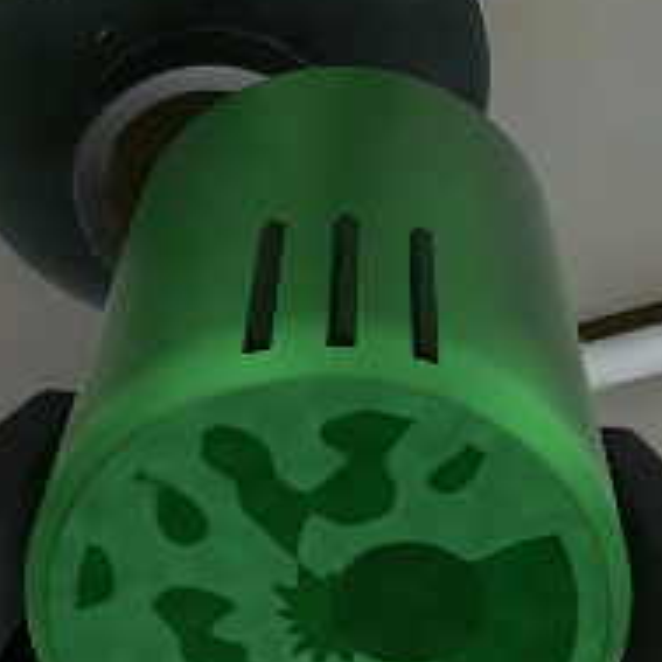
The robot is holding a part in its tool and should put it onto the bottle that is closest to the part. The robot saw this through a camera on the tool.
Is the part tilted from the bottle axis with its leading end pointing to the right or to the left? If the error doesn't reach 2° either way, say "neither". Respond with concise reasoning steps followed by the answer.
Leading end at (343, 262)
30 mm back along its center line: (333, 469)
If it were straight, that would be at (368, 469)
The difference has a component of 34.7 px to the left
At about 14.55 px/mm, that's 34.7 / 14.55 = 2.4 mm
Its rear end leans asin(2.4 / 30) = 5° that way, so its leading end points to the right
So: Right
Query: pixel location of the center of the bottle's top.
(210, 196)
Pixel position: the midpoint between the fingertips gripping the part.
(332, 477)
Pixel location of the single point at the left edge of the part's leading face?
(132, 263)
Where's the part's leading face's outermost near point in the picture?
(339, 64)
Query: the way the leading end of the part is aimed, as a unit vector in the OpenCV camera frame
[0.02, -0.37, 0.93]
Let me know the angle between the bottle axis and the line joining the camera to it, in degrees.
26
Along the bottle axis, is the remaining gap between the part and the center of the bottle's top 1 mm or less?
No
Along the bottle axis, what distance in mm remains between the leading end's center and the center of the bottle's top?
12.3 mm
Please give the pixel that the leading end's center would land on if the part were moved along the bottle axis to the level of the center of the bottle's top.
(336, 199)
